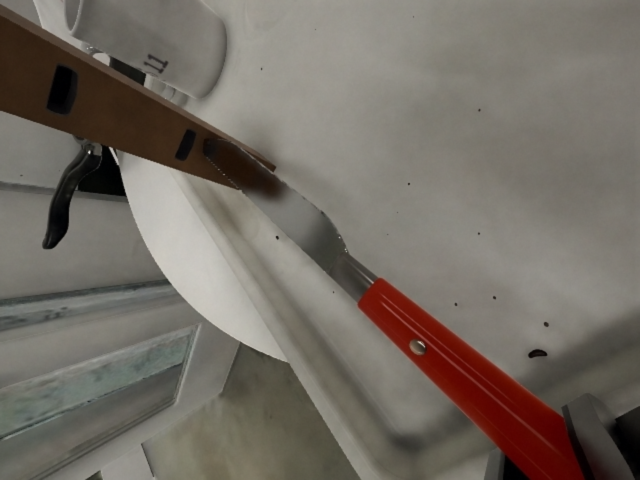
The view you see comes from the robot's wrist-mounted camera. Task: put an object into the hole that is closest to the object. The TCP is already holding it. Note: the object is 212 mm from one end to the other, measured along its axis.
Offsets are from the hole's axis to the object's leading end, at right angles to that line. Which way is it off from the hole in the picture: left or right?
Right
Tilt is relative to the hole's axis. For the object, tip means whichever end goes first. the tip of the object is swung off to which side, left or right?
left
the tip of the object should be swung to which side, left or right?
right
